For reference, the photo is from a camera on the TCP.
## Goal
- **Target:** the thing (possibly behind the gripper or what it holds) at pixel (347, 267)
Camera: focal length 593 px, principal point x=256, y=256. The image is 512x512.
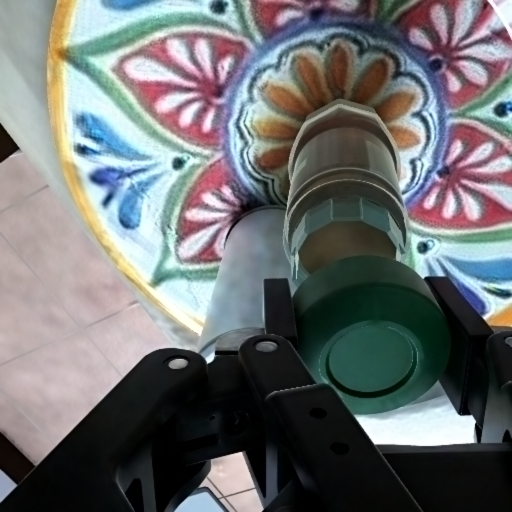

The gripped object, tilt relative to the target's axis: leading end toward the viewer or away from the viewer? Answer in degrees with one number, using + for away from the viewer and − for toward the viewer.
1
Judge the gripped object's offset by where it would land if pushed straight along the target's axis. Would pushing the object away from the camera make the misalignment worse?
Yes
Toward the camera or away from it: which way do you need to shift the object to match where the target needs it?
Toward
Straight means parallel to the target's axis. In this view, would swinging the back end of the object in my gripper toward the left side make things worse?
No
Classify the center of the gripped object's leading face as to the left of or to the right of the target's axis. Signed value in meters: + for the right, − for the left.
0.0026
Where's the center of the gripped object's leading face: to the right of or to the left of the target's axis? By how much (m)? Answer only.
Right, 0.0026 m
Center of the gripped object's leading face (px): x=360, y=319
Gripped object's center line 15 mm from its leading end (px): x=369, y=353
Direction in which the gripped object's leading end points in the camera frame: [0.00, -0.48, 0.88]
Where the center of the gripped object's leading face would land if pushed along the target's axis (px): x=356, y=276
